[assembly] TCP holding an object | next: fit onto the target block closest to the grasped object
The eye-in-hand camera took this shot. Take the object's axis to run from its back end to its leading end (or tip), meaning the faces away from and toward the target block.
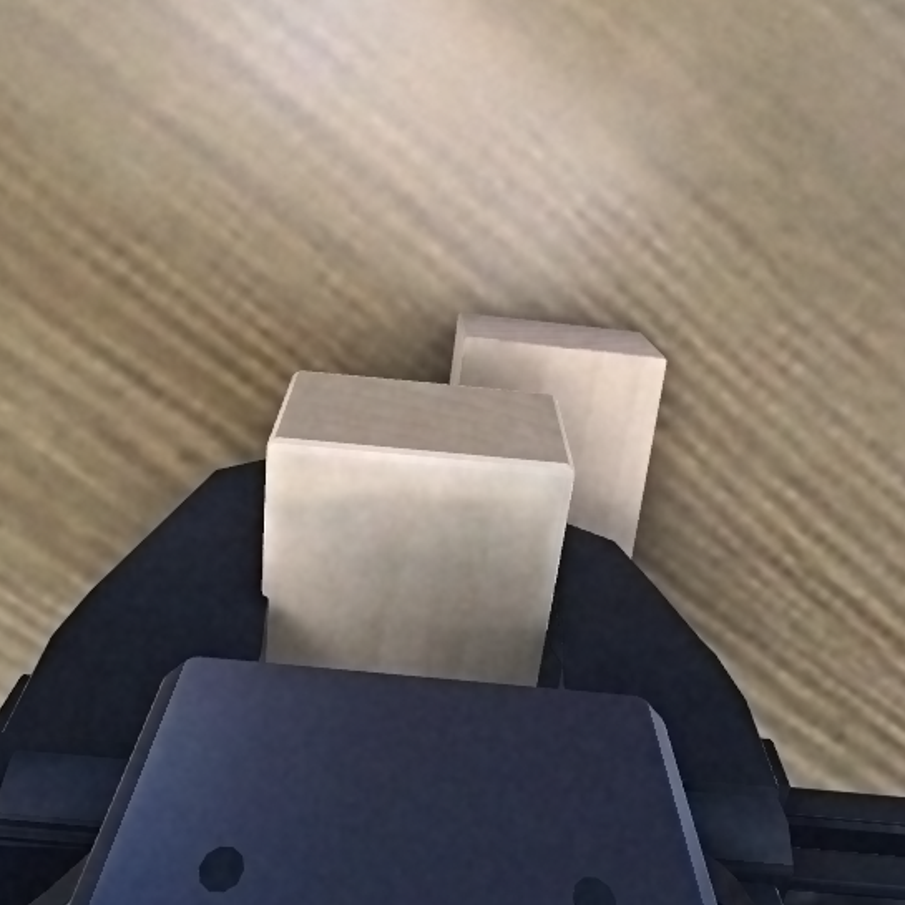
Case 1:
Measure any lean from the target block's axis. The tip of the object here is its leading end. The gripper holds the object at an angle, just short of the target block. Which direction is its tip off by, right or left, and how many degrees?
Right, 3 degrees
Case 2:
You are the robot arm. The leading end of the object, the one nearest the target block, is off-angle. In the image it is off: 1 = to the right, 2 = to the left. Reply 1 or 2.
1
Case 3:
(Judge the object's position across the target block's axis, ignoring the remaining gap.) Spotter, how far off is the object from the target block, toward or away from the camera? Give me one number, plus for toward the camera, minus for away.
+7.2 mm
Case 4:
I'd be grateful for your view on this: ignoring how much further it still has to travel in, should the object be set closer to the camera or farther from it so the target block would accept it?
farther
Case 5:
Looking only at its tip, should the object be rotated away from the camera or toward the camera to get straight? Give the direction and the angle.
Away from the camera, 8°
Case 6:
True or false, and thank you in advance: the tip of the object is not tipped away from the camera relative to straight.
True
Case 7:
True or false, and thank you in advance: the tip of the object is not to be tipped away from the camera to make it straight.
False
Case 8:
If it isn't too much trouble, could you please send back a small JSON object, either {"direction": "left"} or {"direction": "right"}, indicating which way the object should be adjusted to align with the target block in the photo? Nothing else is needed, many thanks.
{"direction": "right"}
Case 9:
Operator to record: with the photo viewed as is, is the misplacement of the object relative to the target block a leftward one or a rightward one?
Leftward
